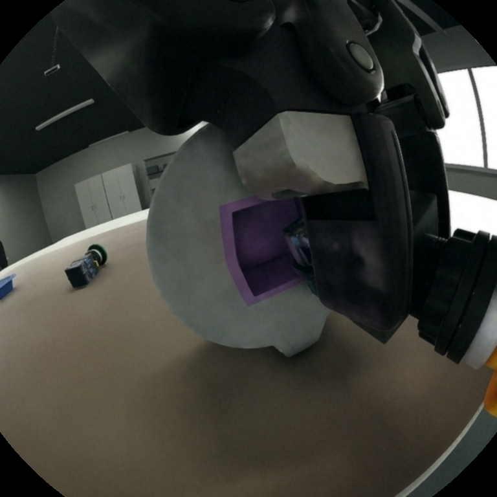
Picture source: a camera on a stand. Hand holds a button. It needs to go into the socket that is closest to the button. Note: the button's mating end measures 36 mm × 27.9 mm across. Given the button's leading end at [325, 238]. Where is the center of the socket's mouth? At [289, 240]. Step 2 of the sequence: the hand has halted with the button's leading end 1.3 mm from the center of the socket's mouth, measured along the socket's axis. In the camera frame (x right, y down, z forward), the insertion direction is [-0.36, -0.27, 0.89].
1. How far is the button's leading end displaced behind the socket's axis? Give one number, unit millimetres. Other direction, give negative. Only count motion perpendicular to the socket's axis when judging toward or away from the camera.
14
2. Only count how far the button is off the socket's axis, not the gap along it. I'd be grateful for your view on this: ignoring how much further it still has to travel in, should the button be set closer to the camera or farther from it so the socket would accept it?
closer
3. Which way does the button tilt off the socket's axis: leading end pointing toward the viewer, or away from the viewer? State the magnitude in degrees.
0°
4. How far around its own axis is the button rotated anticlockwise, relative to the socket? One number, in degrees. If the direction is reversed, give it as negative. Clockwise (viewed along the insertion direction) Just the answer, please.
17
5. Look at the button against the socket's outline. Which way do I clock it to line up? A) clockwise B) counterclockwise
A
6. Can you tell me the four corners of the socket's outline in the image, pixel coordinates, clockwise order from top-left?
[224, 214], [325, 185], [333, 260], [248, 299]
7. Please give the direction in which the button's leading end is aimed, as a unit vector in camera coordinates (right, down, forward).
[-0.37, -0.26, 0.89]
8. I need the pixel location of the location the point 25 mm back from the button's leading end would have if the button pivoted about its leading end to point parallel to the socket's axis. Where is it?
[378, 258]
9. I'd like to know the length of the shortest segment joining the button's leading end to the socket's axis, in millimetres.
16 mm
